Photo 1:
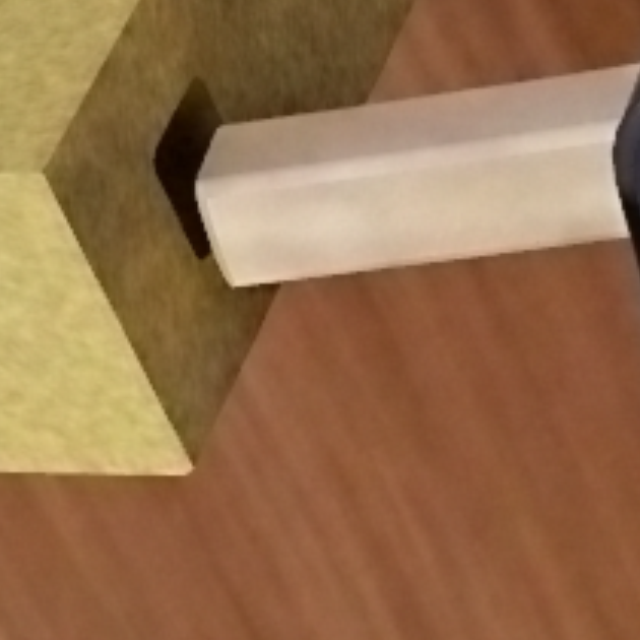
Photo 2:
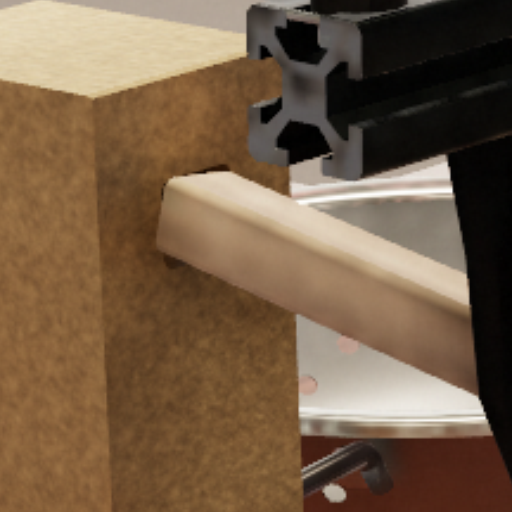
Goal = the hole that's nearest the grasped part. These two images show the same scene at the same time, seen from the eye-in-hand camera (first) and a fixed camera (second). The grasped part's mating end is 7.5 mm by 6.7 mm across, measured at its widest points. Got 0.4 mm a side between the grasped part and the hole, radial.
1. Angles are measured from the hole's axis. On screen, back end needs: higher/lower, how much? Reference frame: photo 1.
Lower, 5.6°
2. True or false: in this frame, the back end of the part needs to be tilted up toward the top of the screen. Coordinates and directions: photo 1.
False
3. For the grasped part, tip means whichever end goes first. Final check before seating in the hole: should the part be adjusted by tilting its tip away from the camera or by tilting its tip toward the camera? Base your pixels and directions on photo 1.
It should be adjusted by tilting its tip 7.1° away from the camera.
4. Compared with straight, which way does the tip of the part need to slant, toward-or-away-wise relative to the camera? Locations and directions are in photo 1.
Away from the camera
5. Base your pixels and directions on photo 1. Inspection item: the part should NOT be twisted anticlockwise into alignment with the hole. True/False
False
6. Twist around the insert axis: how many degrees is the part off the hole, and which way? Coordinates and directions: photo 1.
6.6°, clockwise
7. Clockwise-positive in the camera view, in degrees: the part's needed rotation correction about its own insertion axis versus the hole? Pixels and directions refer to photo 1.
-6.6°
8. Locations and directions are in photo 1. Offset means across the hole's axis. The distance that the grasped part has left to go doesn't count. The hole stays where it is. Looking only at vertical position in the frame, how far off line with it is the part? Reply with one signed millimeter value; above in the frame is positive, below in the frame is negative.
-2.2 mm
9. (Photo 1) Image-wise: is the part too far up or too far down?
Too far down
